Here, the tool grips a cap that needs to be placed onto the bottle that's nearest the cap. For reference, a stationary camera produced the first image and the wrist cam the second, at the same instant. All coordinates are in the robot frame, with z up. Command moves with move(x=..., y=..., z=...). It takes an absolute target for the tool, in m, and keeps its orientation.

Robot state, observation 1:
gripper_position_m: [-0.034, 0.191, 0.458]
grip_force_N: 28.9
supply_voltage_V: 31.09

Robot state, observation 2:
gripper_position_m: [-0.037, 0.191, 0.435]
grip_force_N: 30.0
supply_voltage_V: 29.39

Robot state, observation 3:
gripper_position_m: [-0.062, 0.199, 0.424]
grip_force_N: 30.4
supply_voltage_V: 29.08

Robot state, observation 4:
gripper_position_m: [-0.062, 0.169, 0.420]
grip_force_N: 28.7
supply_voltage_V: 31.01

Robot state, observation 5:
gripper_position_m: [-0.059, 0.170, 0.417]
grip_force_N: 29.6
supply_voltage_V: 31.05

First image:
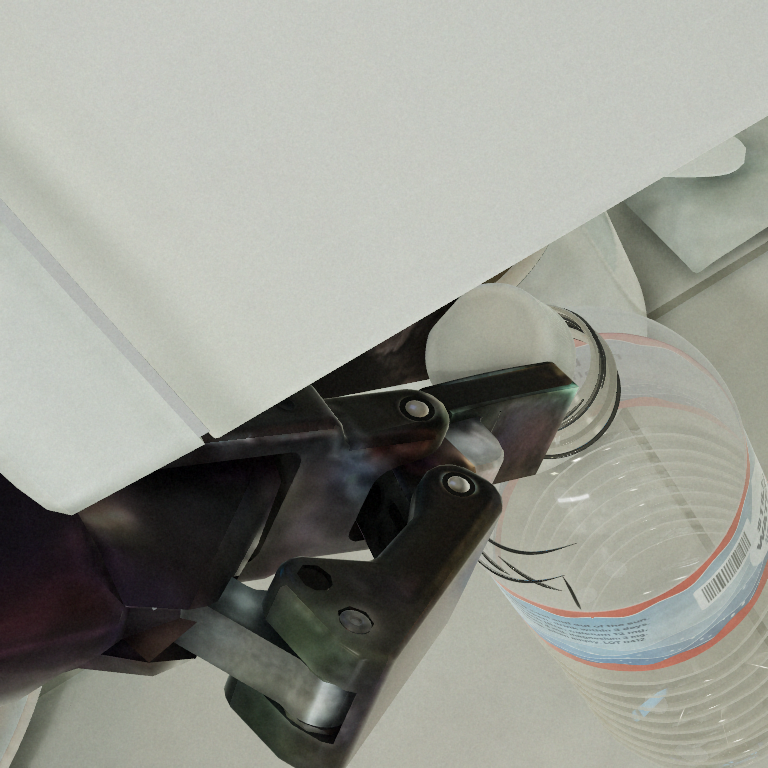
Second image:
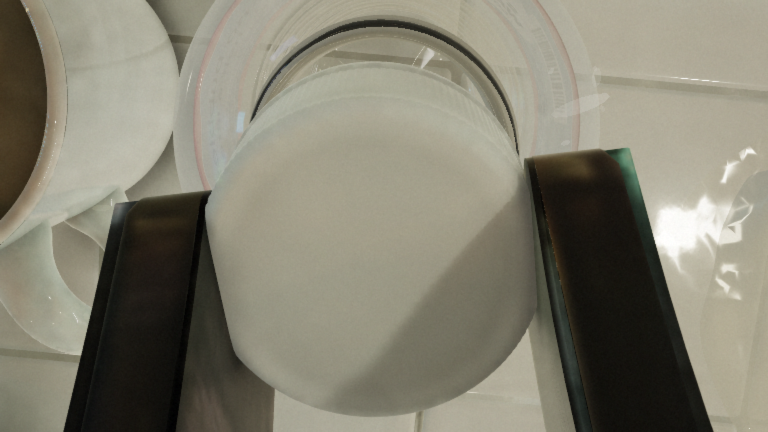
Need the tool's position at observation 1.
[-0.034, 0.191, 0.458]

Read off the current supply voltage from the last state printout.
31.05 V

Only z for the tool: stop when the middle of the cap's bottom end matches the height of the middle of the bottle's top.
move(x=-0.059, y=0.170, z=0.414)

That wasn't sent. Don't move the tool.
move(x=-0.059, y=0.170, z=0.417)
